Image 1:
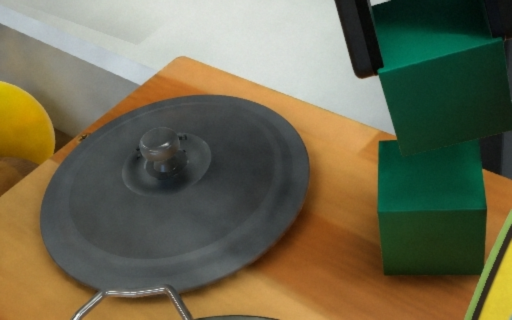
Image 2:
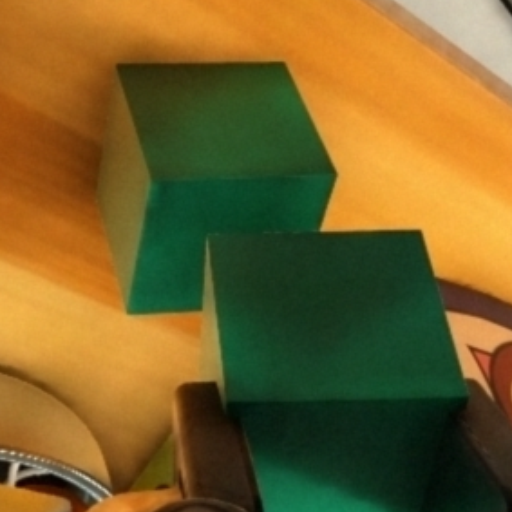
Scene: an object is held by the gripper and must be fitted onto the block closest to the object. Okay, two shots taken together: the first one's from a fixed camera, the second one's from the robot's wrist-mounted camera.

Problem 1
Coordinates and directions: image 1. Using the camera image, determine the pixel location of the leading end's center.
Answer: (447, 108)

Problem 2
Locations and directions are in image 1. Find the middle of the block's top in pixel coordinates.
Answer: (429, 172)

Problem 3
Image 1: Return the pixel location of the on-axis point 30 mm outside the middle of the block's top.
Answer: (427, 90)

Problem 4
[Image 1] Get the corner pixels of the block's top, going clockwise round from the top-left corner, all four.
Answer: (377, 139), (478, 135), (488, 209), (376, 212)

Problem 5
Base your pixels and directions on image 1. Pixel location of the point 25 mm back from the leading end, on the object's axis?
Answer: (431, 36)

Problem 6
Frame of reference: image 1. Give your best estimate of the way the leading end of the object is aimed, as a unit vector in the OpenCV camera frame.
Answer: [0.33, 0.68, 0.66]

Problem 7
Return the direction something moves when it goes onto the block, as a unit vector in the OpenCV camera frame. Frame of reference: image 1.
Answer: [0.17, 0.71, 0.68]

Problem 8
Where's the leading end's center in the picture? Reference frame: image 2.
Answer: (304, 301)

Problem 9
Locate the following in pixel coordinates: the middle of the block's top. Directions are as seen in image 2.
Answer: (229, 248)

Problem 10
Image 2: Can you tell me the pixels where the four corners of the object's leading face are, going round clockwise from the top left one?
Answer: (207, 232), (423, 227), (390, 364), (197, 368)

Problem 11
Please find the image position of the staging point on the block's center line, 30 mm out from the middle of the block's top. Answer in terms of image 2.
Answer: (282, 395)

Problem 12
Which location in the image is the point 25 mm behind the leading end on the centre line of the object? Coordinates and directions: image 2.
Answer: (329, 443)

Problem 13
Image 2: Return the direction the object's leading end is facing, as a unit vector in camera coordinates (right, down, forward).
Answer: [-0.03, -0.72, 0.70]

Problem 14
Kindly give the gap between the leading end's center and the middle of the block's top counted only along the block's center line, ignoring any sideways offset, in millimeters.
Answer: 18.3 mm

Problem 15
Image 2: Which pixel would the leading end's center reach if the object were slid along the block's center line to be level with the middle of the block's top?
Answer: (269, 216)

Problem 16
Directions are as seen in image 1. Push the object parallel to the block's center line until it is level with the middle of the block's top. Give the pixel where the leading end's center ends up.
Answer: (447, 156)

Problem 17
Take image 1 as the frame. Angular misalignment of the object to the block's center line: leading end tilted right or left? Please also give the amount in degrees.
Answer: Right, 9 deg

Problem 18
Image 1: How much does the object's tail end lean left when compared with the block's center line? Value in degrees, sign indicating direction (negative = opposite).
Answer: 9

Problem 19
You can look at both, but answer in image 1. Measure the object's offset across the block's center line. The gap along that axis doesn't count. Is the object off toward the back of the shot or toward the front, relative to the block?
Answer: Toward the back

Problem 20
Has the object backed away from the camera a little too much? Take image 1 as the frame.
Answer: Yes

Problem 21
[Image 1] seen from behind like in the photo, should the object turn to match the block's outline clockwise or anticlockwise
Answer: clockwise

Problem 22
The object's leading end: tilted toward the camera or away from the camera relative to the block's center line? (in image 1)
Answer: Away

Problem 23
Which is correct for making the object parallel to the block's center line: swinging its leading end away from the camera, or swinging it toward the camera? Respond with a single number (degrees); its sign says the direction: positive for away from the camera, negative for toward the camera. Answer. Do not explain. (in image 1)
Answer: -2

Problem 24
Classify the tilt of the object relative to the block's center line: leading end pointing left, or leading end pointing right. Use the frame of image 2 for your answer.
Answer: Right

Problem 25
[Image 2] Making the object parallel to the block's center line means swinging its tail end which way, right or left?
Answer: Right
